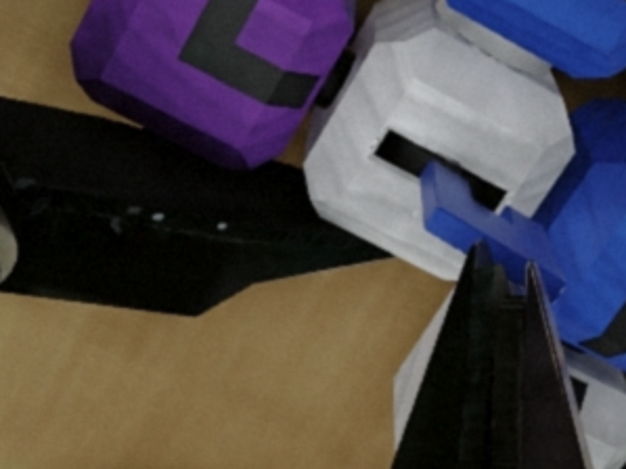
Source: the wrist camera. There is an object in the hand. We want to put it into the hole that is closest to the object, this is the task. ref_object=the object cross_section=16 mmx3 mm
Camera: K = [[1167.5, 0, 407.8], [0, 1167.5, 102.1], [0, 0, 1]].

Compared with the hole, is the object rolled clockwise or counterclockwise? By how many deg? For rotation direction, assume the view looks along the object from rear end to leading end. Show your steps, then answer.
Across its leading end, its midline runs from x=474, y=203 to x=484, y=189
Matched to the hole, that would run from x=475, y=203 to x=484, y=189
So it's rolled about 2° clockwise
Final answer: clockwise, 2°

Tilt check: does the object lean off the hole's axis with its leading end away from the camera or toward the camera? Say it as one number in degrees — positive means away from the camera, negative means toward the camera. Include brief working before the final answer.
Leading end at x=479, y=196
20 mm back along its center line: x=493, y=249
If it were straight, that would be at x=495, y=275
The difference has a component of 24.8 px toward the camera
At about 8.44 px/mm, that's 24.8 / 8.44 = 2.9 mm
Its rear end leans asin(2.9 / 20) = 8° that way, so its leading end points away from the camera
Final answer: 8

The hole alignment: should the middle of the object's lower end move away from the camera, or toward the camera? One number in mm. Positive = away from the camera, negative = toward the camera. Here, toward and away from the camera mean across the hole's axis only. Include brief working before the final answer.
Leading end at x=479, y=196, hole at x=440, y=174
Gap along the axis ≈ 1.1 mm
Pushed straight in, it lands at x=478, y=192
Its miss has a component of 23.7 px away from the camera
Scale that way ≈ 7.47 px/mm
Offset = 23.7 / 7.47 = 3.2 mm
Final answer: -3.2

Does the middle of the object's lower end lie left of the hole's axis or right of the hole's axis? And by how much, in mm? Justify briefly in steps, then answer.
Leading end at x=479, y=196, hole at x=440, y=174
Gap along the axis ≈ 1.1 mm
Pushed straight in, it lands at x=478, y=192
Its miss has a component of 34.4 px right
Scale that way ≈ 8.18 px/mm
Offset = 34.4 / 8.18 = 4.2 mm
Final answer: right, 4.2 mm
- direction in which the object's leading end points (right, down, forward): [-0.01, -0.20, 0.98]
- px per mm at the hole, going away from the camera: 7.5
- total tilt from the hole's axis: 8°
